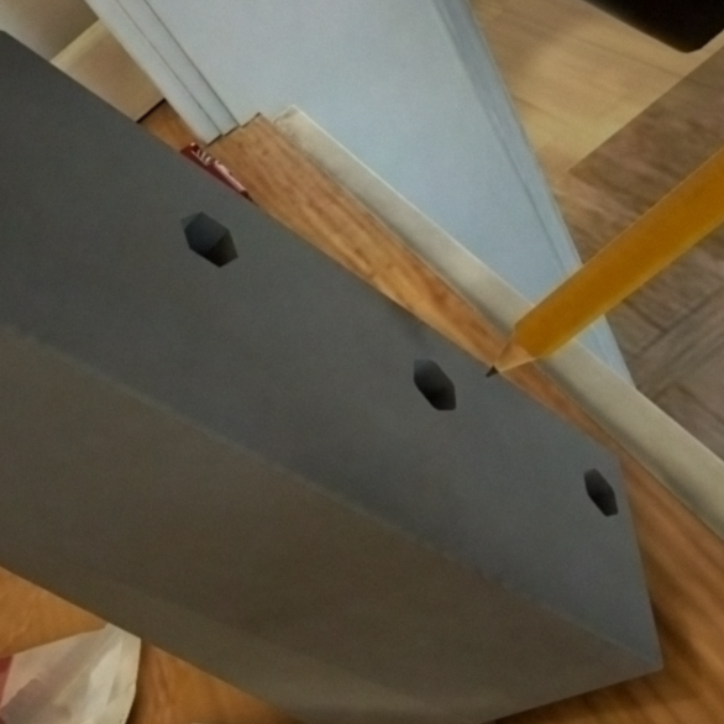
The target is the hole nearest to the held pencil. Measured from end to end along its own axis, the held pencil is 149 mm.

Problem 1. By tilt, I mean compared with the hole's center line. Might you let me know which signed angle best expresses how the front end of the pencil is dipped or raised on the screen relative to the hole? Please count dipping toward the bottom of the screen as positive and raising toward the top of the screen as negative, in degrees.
+6°
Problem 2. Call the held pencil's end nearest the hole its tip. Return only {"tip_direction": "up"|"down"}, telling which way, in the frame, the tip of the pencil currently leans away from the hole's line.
{"tip_direction": "down"}
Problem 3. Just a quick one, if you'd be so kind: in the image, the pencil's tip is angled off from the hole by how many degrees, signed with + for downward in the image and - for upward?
+6°
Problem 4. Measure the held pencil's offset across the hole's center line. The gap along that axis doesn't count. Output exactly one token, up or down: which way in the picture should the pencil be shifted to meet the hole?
up
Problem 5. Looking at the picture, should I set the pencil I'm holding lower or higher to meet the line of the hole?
higher
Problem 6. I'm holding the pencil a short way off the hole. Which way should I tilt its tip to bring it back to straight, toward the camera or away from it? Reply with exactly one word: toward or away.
toward
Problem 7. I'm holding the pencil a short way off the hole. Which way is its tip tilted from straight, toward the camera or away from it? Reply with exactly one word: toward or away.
away
